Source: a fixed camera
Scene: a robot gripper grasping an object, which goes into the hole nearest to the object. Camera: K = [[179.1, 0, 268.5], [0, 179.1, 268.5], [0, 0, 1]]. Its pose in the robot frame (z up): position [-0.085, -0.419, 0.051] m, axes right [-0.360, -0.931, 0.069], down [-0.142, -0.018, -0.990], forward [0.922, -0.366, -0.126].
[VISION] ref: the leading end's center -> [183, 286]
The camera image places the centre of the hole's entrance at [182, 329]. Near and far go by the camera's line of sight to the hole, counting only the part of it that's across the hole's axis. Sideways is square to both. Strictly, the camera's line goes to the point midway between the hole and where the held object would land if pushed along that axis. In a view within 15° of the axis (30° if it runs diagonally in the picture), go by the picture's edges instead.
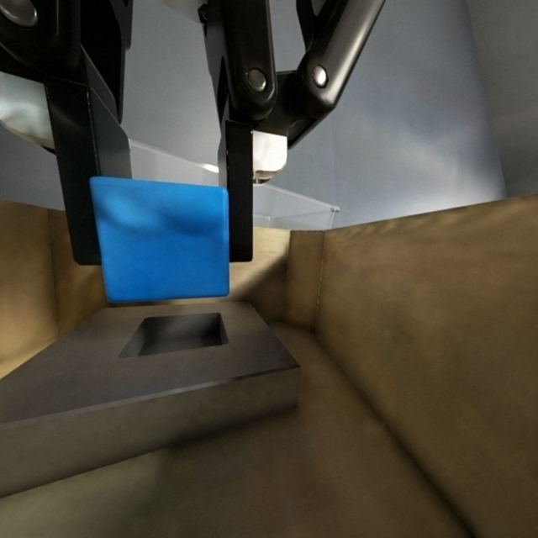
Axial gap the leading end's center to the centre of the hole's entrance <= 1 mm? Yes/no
no
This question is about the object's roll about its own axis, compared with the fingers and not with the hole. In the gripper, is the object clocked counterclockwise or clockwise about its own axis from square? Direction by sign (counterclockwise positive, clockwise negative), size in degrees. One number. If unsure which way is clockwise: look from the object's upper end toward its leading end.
-7
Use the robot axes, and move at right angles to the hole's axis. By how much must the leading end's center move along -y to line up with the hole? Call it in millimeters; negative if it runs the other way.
-0.6
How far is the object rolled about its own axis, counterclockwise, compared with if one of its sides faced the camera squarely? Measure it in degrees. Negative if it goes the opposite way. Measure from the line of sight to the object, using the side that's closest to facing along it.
-12
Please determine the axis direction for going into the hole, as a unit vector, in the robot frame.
[0.00, 0.00, -1.00]
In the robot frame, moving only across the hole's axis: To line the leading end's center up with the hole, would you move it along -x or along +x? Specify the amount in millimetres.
+x, 5.3 mm
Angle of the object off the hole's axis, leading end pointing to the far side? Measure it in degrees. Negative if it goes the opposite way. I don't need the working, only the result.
+2
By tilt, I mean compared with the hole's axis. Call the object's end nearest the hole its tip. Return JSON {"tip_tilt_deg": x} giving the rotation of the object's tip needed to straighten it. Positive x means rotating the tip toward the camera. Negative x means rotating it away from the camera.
{"tip_tilt_deg": 2}
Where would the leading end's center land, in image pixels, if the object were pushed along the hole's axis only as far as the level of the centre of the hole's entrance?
[183, 335]
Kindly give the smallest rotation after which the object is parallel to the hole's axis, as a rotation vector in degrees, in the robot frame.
[4, 3, 0]
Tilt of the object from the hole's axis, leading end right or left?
right
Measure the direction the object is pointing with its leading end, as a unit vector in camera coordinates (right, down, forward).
[-0.03, 0.98, 0.19]
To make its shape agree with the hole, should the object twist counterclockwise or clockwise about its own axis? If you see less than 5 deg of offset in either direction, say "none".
counterclockwise
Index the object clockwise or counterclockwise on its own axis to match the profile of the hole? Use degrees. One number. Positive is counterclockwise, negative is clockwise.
+7
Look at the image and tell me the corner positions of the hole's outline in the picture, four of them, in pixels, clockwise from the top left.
[145, 317], [220, 312], [229, 343], [115, 359]
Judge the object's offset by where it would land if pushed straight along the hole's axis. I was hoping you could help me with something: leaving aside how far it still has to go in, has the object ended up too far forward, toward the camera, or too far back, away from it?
forward
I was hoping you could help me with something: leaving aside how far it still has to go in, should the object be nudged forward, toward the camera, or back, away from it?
back
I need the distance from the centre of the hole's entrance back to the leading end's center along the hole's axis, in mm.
17.6 mm
